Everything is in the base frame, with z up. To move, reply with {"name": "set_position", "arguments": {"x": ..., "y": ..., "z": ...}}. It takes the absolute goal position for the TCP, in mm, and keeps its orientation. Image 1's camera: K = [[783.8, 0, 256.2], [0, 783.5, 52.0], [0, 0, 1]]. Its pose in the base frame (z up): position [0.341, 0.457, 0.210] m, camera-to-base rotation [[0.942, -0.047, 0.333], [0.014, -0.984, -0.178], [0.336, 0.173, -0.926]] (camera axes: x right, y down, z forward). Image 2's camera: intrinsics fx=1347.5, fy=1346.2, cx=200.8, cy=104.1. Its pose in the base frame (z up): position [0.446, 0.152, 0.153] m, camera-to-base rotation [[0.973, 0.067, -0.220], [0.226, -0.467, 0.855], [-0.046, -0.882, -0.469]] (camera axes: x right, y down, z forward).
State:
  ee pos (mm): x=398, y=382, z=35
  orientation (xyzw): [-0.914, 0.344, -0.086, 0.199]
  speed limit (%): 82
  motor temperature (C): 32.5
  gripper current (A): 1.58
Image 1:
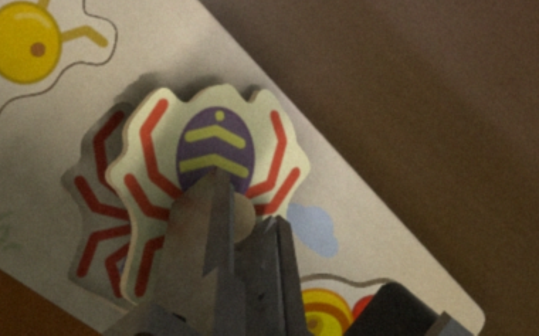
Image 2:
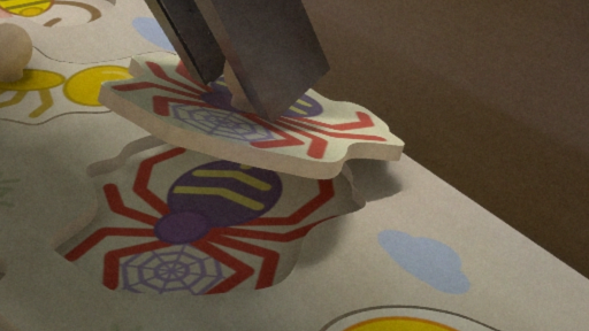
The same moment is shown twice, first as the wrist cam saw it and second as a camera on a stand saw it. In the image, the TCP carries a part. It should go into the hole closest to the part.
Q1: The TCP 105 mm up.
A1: {"name": "set_position", "arguments": {"x": 398, "y": 382, "z": 140}}
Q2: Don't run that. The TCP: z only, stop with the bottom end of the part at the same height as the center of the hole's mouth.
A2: {"name": "set_position", "arguments": {"x": 398, "y": 382, "z": 19}}
